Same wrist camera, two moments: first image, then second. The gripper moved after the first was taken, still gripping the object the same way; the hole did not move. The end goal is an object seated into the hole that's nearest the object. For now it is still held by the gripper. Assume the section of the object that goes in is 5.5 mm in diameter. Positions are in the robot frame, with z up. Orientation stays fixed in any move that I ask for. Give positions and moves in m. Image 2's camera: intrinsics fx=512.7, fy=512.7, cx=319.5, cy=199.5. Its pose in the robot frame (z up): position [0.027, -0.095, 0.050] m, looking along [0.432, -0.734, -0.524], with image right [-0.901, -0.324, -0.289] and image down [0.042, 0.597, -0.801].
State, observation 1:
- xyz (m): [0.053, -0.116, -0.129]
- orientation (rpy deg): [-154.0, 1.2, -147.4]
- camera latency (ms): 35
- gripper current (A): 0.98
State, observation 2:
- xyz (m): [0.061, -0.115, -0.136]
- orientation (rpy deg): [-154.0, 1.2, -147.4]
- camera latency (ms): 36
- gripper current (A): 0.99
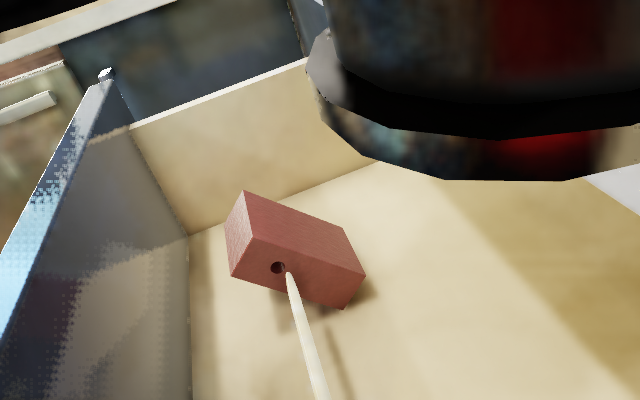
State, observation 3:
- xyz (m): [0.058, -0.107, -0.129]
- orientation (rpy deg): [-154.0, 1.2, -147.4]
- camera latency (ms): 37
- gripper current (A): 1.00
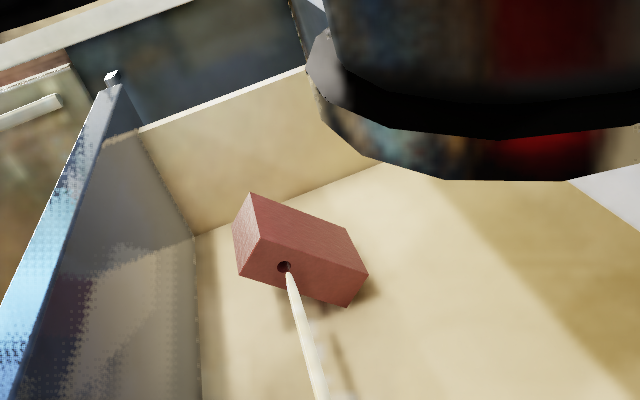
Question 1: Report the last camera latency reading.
37 ms
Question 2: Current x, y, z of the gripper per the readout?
[0.058, -0.107, -0.129]
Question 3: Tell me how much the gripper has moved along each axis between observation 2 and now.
[-0.003, 0.008, 0.007]
